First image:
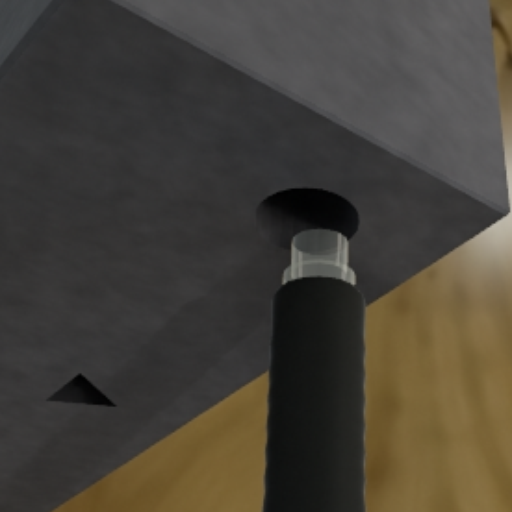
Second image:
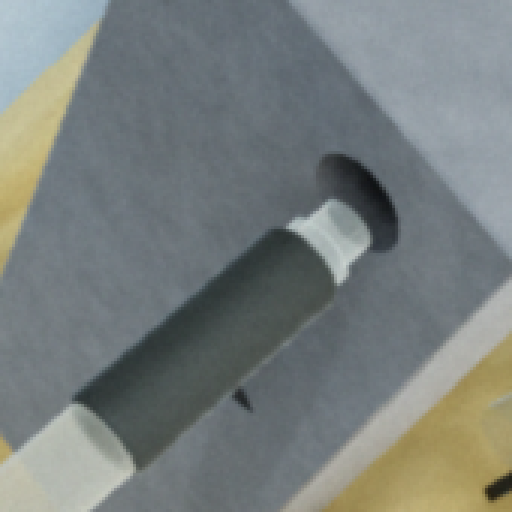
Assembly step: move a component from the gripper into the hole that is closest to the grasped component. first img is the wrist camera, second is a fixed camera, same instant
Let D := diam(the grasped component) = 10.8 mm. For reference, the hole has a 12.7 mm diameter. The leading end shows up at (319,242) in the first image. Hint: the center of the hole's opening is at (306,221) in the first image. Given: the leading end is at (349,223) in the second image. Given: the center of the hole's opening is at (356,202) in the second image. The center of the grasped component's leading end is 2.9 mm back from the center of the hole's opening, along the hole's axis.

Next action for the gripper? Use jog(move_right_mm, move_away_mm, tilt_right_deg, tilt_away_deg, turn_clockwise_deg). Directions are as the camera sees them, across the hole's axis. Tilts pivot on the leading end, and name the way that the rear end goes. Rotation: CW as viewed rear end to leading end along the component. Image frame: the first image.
jog(-1.7, -0.3, 0, -8, 0)
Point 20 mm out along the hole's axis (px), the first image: (301,365)
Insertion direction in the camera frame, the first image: [0.04, -0.81, 0.59]
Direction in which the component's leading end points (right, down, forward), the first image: [0.04, -0.88, 0.47]
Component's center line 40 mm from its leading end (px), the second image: (81,456)
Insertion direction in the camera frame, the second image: [0.78, -0.52, 0.34]
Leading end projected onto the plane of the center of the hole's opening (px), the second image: (368,210)
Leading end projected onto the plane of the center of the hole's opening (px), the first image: (320,223)
